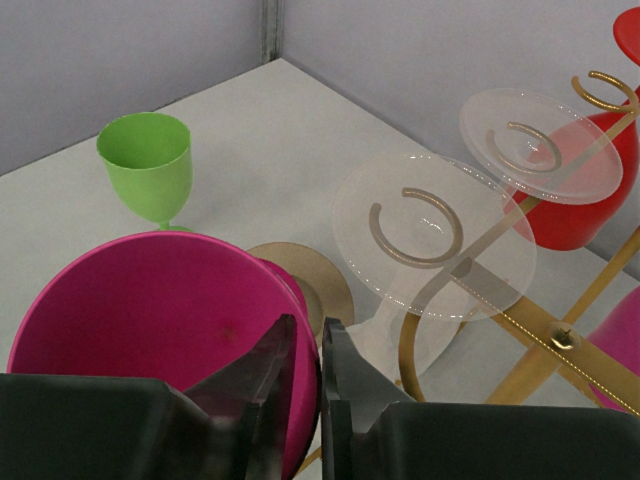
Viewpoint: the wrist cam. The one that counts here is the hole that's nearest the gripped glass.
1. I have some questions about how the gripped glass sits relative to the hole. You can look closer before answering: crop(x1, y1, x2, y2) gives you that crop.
crop(200, 200, 440, 440)
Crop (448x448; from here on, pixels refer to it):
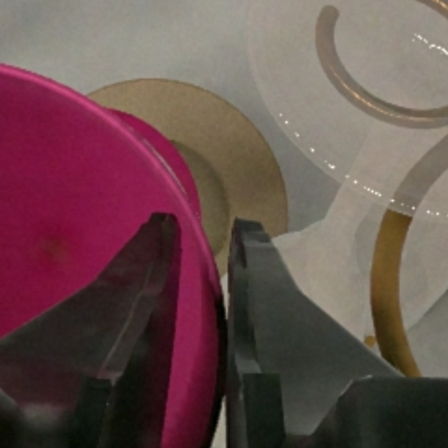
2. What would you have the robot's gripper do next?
Move the gripped glass 11 mm right and 9 mm toward the bottom of the picture. Then slide it straight in.
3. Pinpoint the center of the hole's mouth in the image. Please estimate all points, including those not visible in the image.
(150, 215)
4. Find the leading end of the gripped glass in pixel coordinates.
(86, 220)
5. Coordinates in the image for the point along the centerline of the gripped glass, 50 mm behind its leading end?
(61, 240)
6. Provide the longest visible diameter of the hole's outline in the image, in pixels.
159 px
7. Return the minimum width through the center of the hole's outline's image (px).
156 px
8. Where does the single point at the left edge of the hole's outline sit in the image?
(71, 215)
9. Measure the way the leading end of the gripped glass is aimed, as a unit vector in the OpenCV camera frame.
[-0.02, 0.06, 1.00]
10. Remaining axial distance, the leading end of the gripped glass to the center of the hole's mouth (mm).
Can't tell exactly when looking along the axis: roughly 108 to 154 mm. A side view would help.
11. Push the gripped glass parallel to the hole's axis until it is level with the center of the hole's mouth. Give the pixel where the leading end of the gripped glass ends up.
(129, 197)
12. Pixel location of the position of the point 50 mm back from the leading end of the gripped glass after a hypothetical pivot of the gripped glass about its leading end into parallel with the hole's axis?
(59, 234)
